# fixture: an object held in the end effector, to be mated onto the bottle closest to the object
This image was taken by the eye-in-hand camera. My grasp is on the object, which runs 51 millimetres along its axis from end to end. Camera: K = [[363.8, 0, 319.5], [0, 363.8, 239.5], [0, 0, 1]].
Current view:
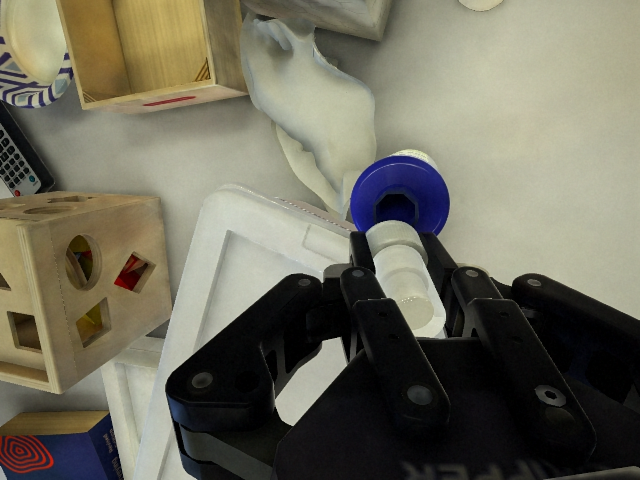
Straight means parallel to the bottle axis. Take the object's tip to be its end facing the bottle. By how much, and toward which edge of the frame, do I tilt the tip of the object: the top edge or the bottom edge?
14° toward the bottom edge
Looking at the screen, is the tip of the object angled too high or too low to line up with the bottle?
Too high
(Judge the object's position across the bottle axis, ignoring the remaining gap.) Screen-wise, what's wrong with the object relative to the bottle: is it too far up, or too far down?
It's too far down on the screen.
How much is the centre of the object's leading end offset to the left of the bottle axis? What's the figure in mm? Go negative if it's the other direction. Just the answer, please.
1
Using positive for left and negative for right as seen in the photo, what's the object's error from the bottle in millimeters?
+1 mm
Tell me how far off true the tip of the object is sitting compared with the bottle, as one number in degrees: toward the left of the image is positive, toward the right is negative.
15°
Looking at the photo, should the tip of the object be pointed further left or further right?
It should be pointed further right.
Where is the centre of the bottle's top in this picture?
[395, 213]
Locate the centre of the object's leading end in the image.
[389, 246]
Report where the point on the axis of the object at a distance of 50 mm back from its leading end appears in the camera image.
[414, 320]
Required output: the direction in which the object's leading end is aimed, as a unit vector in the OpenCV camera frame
[0.00, -0.49, 0.87]
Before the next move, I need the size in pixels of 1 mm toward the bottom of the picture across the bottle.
2.1
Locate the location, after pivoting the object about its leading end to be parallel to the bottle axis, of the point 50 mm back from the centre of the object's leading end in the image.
[377, 287]
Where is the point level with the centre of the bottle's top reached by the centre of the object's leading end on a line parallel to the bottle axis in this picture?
[390, 243]
